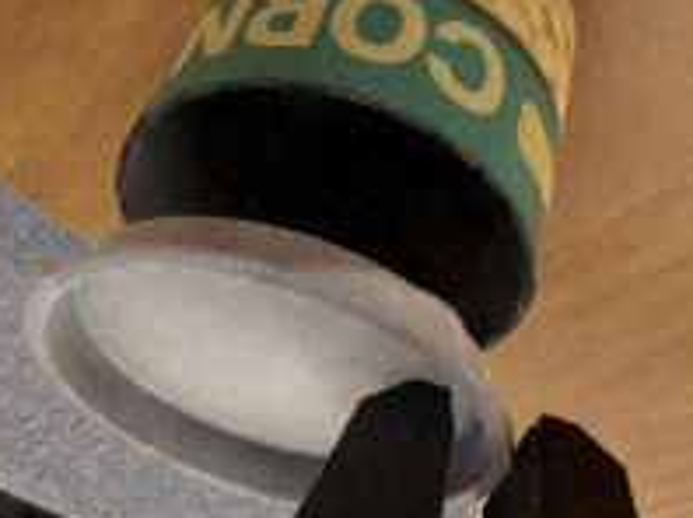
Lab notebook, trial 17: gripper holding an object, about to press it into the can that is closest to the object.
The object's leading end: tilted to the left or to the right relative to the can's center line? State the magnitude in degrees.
1.0° left

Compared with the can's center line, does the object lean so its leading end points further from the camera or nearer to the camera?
Nearer

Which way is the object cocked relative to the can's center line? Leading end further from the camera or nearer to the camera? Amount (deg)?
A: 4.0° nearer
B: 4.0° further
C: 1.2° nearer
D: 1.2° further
A

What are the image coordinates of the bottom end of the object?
(278, 350)

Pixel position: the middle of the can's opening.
(319, 244)

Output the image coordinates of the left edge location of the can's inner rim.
(123, 174)

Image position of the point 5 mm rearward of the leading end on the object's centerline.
(267, 382)

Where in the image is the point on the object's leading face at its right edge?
(483, 420)

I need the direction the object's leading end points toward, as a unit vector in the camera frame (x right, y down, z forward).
[0.25, -0.75, 0.62]

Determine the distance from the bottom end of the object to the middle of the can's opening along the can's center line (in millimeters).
20

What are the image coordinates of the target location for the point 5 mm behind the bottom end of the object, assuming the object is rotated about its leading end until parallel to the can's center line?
(267, 381)

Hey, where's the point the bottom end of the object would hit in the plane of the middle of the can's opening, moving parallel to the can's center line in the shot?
(317, 243)
